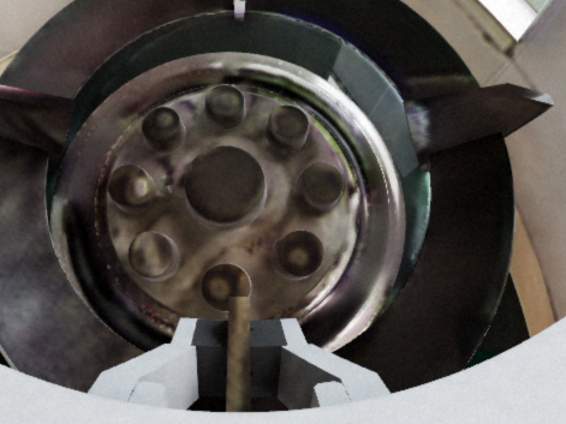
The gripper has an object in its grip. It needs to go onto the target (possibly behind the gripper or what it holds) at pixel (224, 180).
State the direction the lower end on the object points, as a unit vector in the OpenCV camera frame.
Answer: [0.01, 0.41, 0.91]
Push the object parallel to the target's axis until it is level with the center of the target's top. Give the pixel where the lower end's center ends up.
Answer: (238, 175)
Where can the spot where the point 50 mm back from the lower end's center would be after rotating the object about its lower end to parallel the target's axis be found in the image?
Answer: (241, 108)
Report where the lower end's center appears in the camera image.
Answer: (238, 167)
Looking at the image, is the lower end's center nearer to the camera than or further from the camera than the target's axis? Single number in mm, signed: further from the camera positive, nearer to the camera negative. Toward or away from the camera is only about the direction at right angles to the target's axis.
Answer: 2.3
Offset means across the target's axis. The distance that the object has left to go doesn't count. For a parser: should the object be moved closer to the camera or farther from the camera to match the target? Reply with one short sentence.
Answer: It should be moved closer to the camera.
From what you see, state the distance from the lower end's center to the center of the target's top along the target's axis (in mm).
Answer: 10.1 mm
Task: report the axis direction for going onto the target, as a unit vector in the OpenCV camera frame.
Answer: [0.00, 0.42, 0.91]
